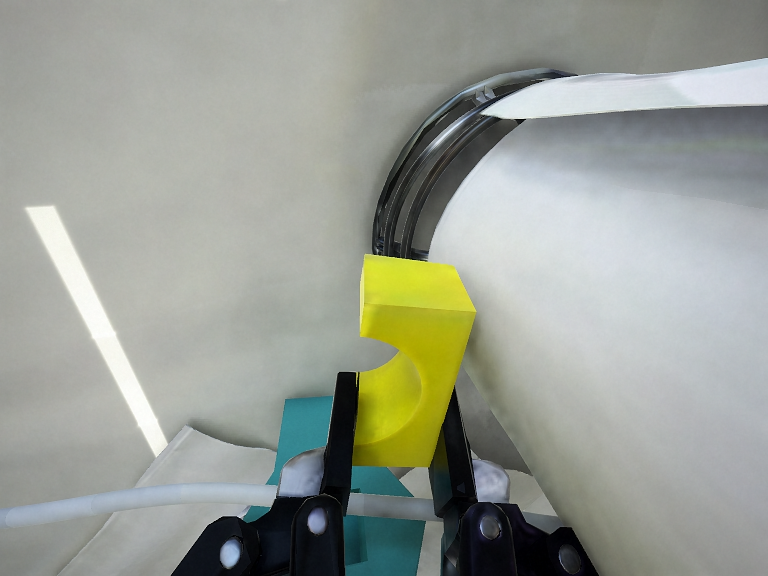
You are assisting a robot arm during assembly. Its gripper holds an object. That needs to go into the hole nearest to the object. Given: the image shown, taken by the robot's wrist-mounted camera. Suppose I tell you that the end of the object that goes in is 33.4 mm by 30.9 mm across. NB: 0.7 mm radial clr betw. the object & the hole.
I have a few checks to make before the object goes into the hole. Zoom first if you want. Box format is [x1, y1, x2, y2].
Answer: [180, 156, 600, 576]
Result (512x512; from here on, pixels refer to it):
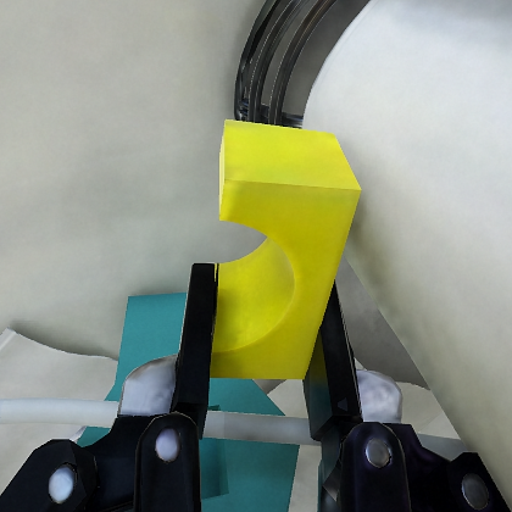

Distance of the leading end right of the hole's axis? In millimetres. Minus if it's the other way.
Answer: 15.6

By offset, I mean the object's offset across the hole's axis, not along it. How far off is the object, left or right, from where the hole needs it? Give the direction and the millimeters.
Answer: 15.6 mm right
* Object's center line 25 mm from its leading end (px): (266, 267)

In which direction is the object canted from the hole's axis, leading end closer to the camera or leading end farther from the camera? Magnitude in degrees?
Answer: 0°
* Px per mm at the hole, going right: 2.4

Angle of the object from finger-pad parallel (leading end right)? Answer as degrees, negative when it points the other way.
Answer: -1

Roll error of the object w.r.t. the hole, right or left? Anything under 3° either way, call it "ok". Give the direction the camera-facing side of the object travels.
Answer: Left

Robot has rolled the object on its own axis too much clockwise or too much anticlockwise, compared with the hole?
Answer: clockwise
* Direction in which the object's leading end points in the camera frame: [-0.14, 0.88, 0.45]
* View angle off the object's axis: 42°
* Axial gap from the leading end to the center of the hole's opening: 82.1 mm
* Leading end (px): (253, 329)
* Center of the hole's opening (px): (188, 451)
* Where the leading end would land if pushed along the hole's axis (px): (223, 474)
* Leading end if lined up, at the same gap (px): (206, 307)

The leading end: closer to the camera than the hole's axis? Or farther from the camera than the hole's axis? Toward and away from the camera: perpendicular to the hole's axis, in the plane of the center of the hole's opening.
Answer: Closer

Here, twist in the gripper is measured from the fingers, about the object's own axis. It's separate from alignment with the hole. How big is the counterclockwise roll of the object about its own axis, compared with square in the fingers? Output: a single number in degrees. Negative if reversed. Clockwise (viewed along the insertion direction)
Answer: 0
